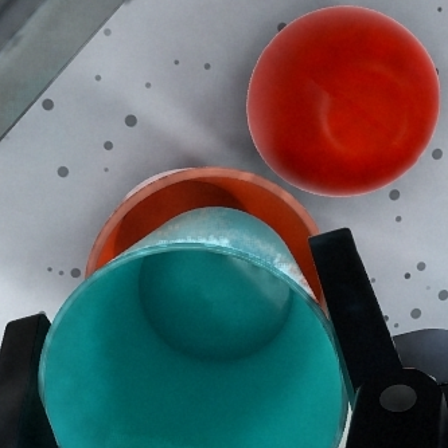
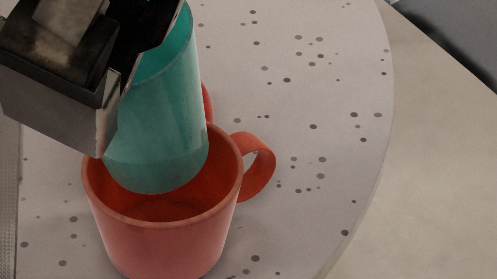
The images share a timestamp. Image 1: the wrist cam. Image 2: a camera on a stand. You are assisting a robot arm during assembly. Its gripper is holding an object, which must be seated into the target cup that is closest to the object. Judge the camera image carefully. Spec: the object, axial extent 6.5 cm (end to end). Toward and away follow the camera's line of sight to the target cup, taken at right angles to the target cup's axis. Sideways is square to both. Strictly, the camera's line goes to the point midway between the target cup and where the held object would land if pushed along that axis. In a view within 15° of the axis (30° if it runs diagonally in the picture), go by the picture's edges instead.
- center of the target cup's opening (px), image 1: [210, 292]
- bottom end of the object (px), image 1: [216, 286]
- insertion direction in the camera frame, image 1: [-0.14, -0.28, 0.95]
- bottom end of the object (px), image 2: [158, 153]
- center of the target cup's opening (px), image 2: [162, 165]
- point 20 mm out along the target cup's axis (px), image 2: [161, 125]
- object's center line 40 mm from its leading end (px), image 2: [133, 82]
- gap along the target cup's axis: 4.0 mm
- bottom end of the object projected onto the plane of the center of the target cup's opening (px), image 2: [158, 161]
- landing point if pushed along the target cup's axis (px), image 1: [213, 281]

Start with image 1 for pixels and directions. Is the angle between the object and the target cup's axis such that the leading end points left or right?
right

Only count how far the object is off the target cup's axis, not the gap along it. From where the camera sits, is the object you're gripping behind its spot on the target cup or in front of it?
In front

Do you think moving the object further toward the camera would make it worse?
Yes

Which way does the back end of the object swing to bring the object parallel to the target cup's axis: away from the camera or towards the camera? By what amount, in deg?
away, 8.0 deg

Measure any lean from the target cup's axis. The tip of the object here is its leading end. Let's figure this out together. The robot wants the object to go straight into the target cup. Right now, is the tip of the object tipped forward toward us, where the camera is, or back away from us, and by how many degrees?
Back away from us, 8.0 degrees.

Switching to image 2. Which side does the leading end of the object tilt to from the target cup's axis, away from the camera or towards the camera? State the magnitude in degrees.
away, 8.2 deg

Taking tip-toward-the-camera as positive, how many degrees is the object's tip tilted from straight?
-8.2 degrees
